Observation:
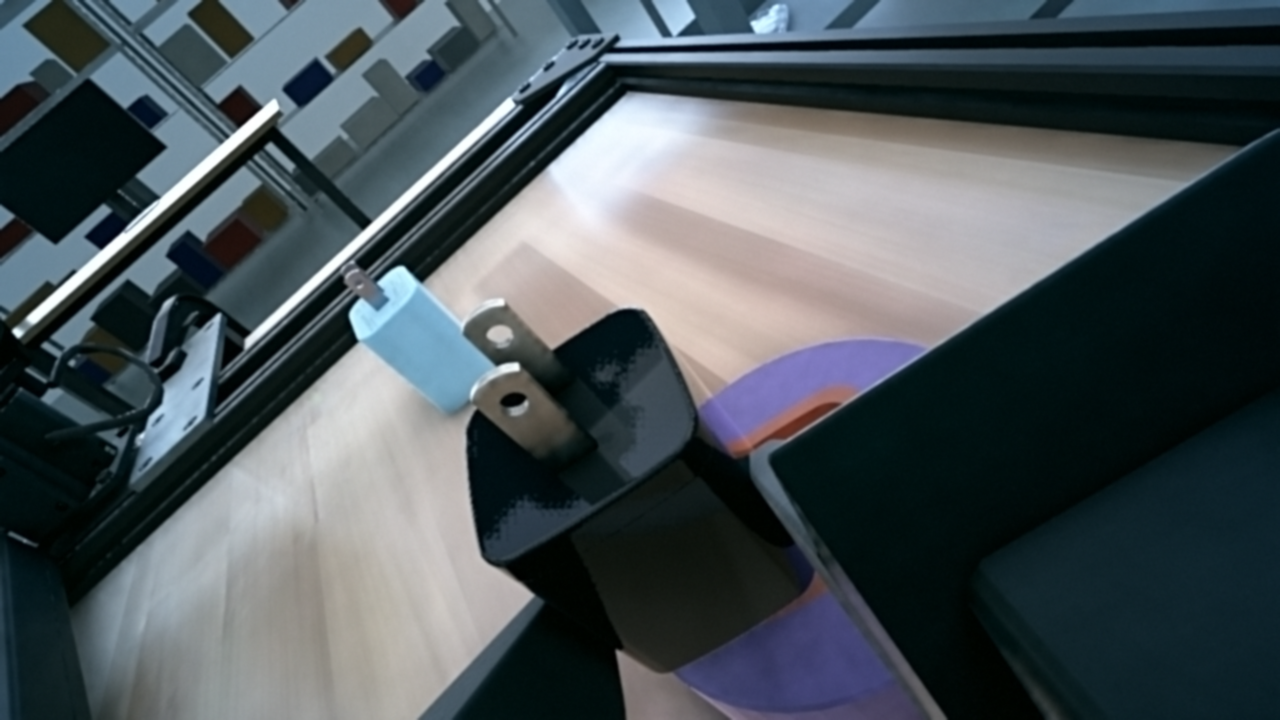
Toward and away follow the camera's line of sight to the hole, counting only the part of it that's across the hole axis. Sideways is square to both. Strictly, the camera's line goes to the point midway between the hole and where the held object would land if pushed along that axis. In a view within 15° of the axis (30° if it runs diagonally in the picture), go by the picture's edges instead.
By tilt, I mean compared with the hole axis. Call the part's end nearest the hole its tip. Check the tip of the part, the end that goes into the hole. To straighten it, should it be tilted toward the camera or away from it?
Toward the camera
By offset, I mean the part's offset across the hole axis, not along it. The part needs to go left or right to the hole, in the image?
Right
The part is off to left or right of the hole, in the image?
Left
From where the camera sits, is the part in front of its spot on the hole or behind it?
in front
